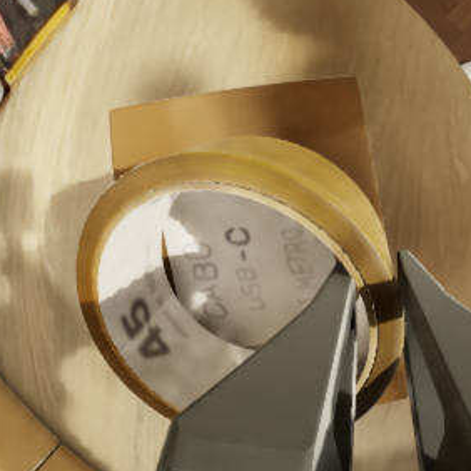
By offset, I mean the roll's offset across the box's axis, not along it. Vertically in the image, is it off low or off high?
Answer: High
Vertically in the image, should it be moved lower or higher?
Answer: Lower
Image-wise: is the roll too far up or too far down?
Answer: Too far up
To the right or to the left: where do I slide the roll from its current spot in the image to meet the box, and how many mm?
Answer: To the left, 3.8 mm
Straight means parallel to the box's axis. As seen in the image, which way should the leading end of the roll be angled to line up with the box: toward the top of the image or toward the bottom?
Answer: bottom
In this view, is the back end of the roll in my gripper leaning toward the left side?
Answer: Yes
